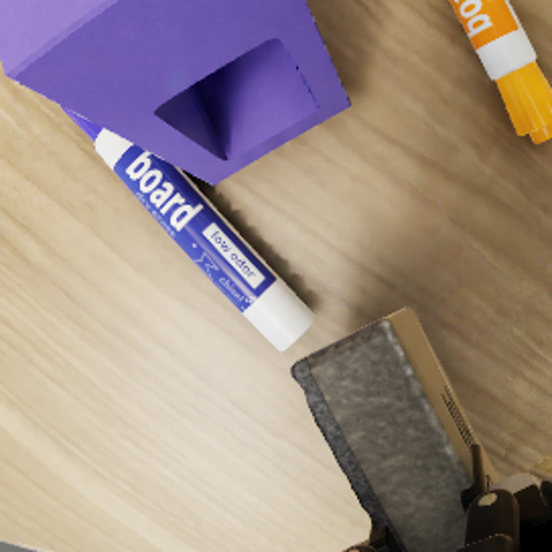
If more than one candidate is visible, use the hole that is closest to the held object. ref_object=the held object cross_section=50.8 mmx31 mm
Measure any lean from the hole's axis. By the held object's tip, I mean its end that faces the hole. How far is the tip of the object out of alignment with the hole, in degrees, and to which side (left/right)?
3 degrees, right
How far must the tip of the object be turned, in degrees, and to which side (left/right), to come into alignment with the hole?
3 degrees, left
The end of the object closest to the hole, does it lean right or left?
It leans right.
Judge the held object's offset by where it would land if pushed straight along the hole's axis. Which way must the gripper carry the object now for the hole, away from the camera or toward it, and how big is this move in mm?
Toward the camera, 34.6 mm.
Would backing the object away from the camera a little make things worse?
Yes
